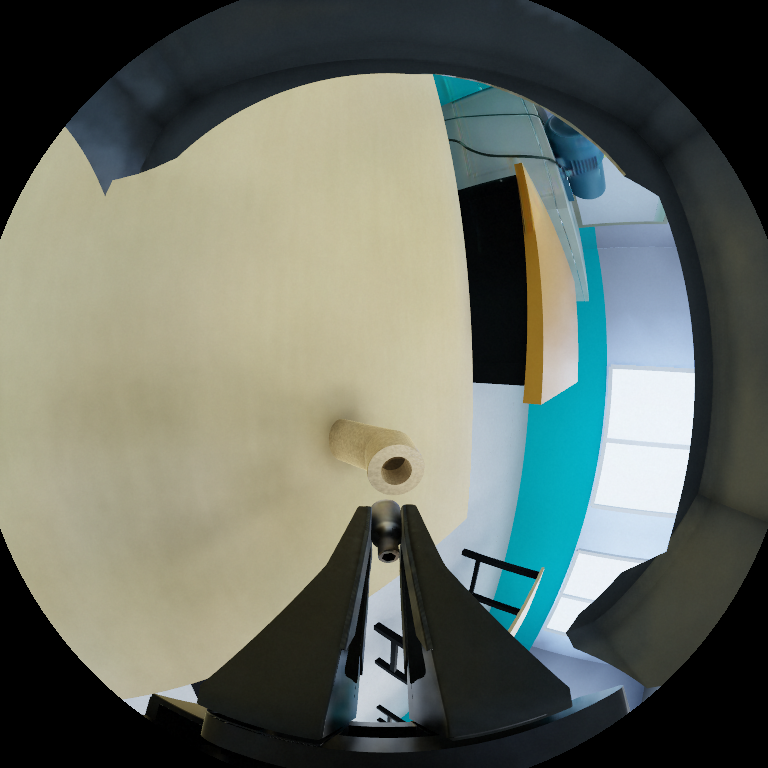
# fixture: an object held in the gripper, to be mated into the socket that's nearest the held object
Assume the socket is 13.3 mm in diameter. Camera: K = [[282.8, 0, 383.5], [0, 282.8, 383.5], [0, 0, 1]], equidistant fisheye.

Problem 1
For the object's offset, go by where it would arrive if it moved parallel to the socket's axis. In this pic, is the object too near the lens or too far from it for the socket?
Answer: Too far
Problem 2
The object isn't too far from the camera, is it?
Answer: Yes, it is.
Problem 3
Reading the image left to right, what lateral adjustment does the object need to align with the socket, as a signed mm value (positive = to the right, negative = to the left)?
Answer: +8.7 mm
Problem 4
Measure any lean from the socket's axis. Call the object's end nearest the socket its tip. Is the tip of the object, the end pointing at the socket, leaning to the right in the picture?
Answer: Yes
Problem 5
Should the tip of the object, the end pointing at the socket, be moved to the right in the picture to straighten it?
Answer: No
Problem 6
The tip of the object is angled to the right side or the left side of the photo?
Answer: It is angled to the right side.
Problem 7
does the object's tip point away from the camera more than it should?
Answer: no
